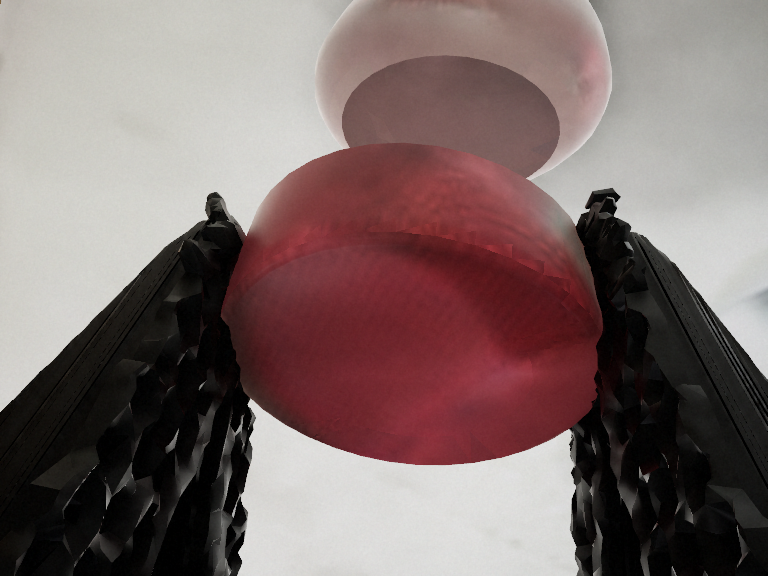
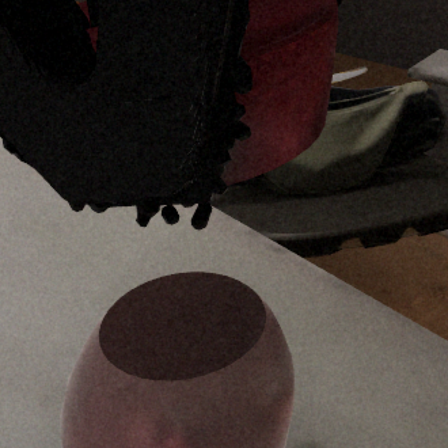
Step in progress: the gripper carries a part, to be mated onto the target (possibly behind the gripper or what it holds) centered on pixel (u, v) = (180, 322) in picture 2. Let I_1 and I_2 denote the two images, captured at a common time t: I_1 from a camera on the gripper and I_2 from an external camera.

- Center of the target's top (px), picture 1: (448, 130)
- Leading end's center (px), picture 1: (415, 270)
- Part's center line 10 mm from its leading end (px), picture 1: (408, 340)
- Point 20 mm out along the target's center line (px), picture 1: (429, 225)
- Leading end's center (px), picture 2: (181, 128)
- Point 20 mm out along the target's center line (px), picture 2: (183, 183)
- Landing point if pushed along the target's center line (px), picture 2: (178, 319)
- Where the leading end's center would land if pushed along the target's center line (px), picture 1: (444, 133)
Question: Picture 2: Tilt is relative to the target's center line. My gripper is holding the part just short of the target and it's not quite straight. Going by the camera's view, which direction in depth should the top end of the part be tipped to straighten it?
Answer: Away from the camera
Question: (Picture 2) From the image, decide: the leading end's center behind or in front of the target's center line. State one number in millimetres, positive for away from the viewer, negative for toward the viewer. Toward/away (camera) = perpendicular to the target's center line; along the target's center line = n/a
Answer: +0.7
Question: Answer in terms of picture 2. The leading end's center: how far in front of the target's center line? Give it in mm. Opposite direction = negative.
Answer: -0.7
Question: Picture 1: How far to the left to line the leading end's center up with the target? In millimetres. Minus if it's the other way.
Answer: -0.4
